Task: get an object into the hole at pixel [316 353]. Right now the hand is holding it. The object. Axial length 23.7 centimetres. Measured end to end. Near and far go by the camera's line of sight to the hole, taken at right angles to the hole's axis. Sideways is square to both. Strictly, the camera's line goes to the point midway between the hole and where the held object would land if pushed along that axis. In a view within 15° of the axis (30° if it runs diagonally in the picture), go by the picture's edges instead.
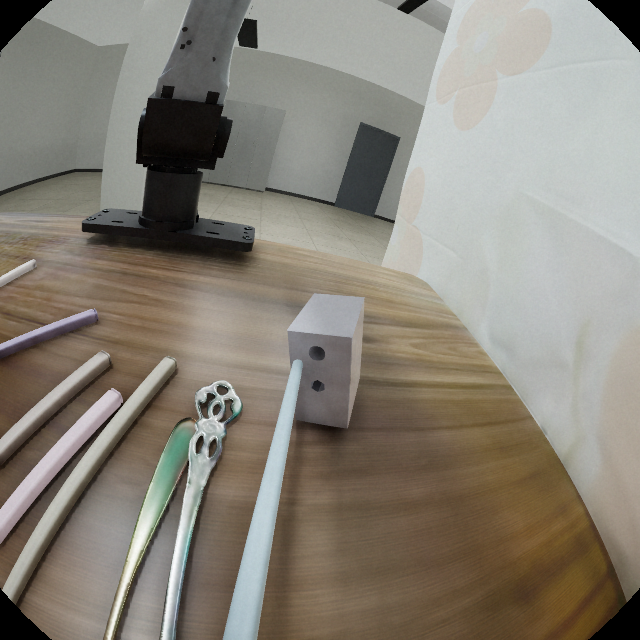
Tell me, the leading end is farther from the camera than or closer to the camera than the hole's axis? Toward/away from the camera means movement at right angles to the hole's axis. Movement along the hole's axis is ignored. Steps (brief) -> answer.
Leading end at [298, 362], hole at [316, 353]
Gap along the axis ≈ 4.6 mm
Pushed straight in, it lands at [301, 356]
Its miss has a component of 9.8 px farther from the camera
Scale that way ≈ 1.9 px/mm
Offset = 9.8 / 1.9 = 5.2 mm
So: Farther
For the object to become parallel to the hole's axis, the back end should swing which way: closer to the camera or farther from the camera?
Farther
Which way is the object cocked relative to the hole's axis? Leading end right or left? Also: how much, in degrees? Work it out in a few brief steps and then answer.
Leading end at [298, 362]
50 mm back along its center line: [276, 460]
If it were straight, that would be at [245, 457]
The difference has a component of 29.1 px right
At about 3.58 px/mm, that's 29.1 / 3.58 = 8.1 mm
Its back end leans asin(8.1 / 50) = 9° that way, so its leading end points left
So: 9° left
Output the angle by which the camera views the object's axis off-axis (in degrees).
34
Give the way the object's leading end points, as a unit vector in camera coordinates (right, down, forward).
[0.06, -0.42, 0.91]
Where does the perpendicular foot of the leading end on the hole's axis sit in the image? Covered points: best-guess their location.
[313, 359]
